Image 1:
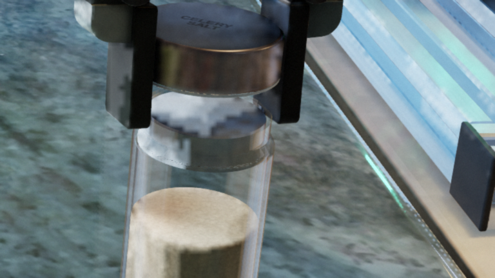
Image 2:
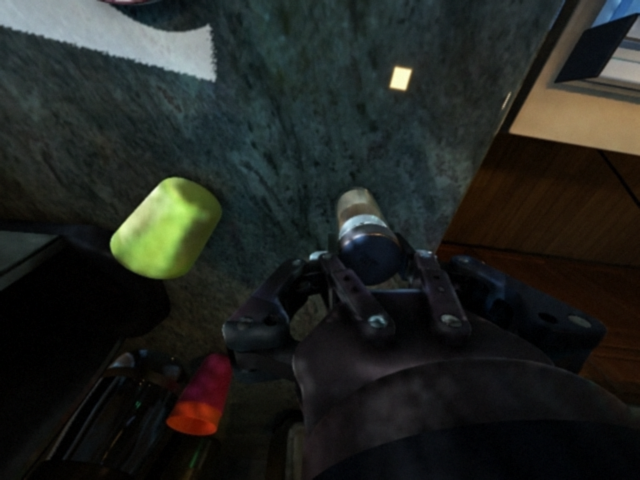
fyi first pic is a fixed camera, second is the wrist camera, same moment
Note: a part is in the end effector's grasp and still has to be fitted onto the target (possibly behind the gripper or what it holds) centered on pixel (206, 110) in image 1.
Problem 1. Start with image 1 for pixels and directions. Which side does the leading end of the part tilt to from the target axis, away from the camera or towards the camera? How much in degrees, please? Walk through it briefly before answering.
If it were straight, the part would be seen about 68° from end-on
It's seen about 70° from end-on
Its back end leans 70 - 68 = 2° away from the camera, so its leading end points towards the camera
Answer: Towards, 2°
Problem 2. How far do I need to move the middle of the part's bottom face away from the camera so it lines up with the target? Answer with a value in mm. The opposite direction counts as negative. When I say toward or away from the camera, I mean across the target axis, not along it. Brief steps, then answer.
Image 1: leading end at x=205, y=70, target at x=206, y=110
Image 2: leading end at x=366, y=250, target at x=365, y=243
Let g be the gap along the axis, d the offset away from image 1's camera, and s the offset to the right in image 1
s ≈ -1.7 mm
In image 1 it looks 11.8 mm out along the axis: 0.91 g + 0.41 d = 11.8
In image 2 it looks 5.1 mm out along the axis: 0.55 g - 0.61 d + 0.56 s = 5.1
Solving: g = 12.4 mm, d = 1.3 mm
Answer: -1.3
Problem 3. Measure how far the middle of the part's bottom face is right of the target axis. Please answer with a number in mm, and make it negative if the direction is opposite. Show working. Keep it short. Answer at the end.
Leading end at x=205, y=70, target at x=206, y=110
Gap along the axis ≈ 12.3 mm
Pushed straight on, it lands at x=201, y=107
Its miss has a component of 5.7 px left
Scale that way ≈ 3.28 px/mm
Offset = 5.7 / 3.28 = 1.7 mm
Answer: -1.7
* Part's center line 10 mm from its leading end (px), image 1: x=208, y=39
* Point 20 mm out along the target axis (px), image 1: x=213, y=49
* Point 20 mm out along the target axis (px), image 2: x=369, y=258
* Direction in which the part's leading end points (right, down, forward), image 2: [0.03, -0.49, 0.87]
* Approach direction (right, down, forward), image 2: [0.04, -0.52, 0.85]
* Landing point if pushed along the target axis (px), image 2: x=363, y=241
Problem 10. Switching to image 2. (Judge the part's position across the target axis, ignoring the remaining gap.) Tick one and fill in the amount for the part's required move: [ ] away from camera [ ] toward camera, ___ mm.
Away from camera, 2.1 mm
